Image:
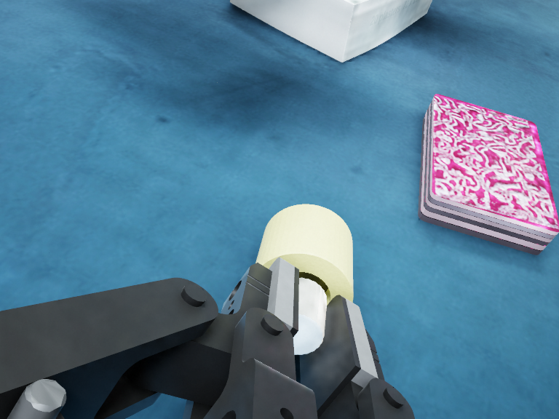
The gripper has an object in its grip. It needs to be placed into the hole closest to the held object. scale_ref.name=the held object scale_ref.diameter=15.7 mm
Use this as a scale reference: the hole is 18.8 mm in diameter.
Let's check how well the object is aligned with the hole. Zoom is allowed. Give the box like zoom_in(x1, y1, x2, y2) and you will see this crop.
zoom_in(210, 190, 350, 330)
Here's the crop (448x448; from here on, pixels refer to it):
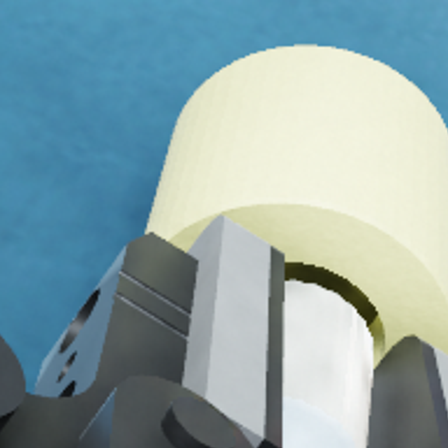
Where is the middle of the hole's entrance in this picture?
(289, 338)
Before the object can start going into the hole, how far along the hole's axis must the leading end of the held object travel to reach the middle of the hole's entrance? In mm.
4 mm
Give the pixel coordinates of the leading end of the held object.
(290, 345)
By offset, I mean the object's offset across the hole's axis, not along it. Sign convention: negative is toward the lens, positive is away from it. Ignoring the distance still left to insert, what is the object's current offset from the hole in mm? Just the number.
-3
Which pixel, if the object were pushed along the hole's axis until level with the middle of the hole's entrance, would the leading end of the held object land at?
(294, 317)
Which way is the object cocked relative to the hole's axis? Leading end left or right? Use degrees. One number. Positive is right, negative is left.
+1
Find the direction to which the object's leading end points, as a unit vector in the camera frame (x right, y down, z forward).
[0.13, -0.48, 0.87]
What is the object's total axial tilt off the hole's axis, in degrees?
1°
